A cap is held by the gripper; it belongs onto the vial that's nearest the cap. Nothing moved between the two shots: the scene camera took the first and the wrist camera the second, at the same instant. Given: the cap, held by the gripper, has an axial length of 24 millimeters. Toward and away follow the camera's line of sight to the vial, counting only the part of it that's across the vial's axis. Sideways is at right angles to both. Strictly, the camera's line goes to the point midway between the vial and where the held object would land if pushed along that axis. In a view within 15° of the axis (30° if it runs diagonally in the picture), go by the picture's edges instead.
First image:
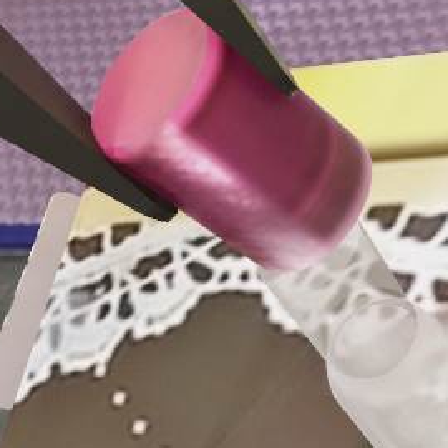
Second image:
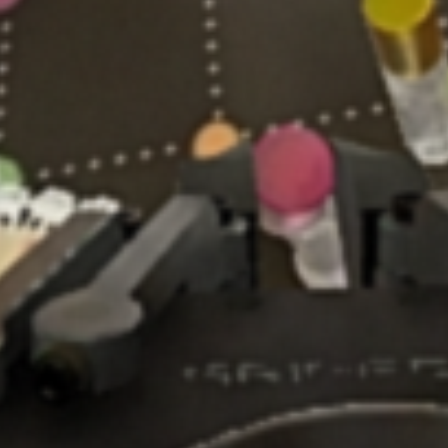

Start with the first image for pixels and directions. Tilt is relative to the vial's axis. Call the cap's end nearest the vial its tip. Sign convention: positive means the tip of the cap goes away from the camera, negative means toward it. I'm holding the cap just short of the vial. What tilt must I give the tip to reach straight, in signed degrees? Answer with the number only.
11
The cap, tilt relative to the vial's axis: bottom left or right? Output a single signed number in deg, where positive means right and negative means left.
15
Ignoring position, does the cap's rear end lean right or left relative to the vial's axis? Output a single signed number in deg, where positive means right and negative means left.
-15
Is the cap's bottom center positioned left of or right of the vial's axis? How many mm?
right, 2.6 mm
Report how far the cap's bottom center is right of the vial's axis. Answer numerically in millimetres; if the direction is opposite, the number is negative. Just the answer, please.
2.6
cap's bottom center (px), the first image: (308, 202)
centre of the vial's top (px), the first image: (305, 241)
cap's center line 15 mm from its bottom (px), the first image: (211, 126)
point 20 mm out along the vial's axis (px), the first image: (230, 133)
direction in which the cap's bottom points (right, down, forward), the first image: [0.62, 0.46, 0.63]
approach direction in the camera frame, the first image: [0.36, 0.50, 0.79]
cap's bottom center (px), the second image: (287, 194)
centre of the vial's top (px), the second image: (306, 210)
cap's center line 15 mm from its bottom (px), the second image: (291, 178)
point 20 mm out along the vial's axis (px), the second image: (286, 171)
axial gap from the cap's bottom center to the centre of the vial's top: 6.3 mm
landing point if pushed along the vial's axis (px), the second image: (294, 206)
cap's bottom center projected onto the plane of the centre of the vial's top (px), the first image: (329, 233)
